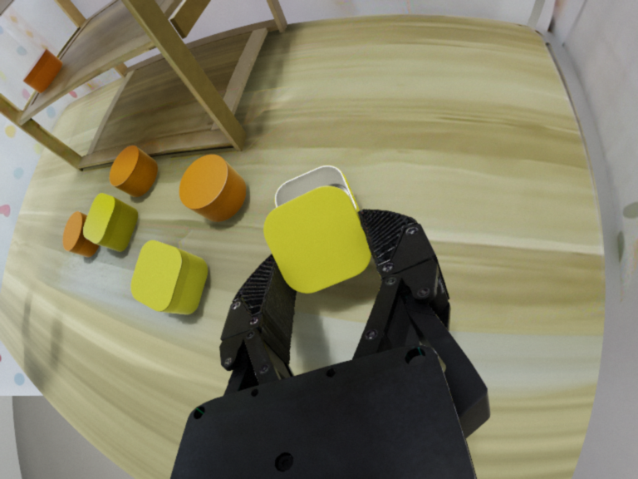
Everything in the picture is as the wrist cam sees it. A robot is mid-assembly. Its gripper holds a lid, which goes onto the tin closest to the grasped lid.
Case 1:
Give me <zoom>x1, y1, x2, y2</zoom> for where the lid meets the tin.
<zoom>250, 120, 510, 380</zoom>
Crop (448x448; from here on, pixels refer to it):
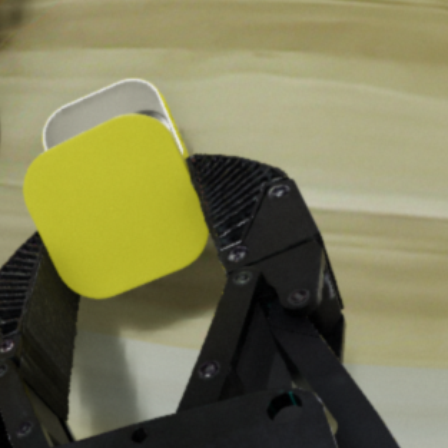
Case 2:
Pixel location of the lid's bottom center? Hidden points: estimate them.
[119, 204]
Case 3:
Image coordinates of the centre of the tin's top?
[109, 144]
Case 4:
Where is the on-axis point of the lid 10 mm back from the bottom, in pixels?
[113, 209]
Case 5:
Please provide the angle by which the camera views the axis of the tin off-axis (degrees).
28
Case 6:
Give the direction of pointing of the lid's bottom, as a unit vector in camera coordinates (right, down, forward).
[0.17, -0.15, 0.97]
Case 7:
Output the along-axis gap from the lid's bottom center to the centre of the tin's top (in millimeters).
15.1
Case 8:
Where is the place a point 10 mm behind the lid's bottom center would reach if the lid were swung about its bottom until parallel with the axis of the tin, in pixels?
[111, 196]
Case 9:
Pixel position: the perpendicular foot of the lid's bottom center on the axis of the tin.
[98, 129]
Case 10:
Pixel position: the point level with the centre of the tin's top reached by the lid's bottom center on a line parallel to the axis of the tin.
[129, 215]
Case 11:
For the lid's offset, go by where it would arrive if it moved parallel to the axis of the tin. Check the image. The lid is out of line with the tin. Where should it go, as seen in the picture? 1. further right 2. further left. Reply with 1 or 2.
2
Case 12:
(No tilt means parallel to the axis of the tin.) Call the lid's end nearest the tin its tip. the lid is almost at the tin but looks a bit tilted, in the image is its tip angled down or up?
its tip is angled up.
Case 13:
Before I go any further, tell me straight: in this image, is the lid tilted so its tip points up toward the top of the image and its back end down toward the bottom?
Yes
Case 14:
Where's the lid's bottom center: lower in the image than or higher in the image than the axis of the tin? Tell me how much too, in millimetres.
30.2 mm lower
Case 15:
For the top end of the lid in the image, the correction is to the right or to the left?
left
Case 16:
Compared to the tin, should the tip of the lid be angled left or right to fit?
Right.
